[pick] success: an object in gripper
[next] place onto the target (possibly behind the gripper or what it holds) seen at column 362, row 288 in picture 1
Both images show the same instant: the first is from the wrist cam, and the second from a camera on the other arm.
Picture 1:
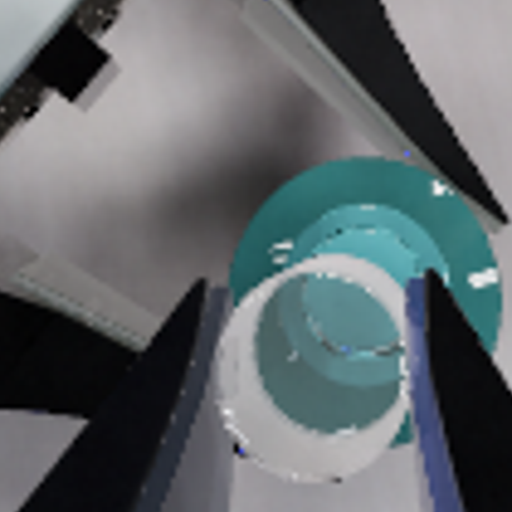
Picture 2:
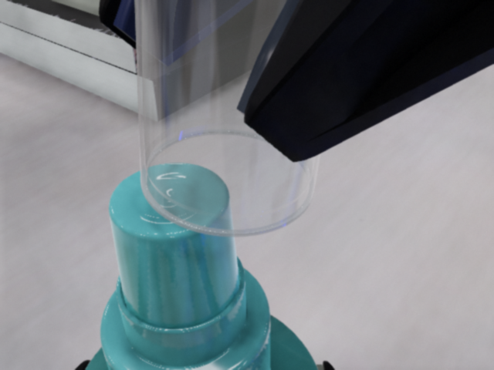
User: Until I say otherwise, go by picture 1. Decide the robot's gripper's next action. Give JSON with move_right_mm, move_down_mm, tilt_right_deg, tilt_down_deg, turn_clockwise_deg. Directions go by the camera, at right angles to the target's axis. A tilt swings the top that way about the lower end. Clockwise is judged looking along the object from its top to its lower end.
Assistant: {"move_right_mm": 3.3, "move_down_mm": -6.4, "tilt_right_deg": 3, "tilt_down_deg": -4, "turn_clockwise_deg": 0}
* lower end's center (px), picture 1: (334, 344)
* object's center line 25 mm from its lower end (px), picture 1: (312, 372)
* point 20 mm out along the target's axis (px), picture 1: (359, 284)
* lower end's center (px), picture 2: (228, 177)
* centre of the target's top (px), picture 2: (169, 194)
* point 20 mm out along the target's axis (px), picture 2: (148, 29)
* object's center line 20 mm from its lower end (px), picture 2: (240, 6)
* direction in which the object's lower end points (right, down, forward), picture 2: [-0.08, 0.79, 0.61]
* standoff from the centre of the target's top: 1.8 mm
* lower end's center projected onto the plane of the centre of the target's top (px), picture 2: (228, 188)
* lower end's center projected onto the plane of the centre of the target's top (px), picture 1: (335, 344)
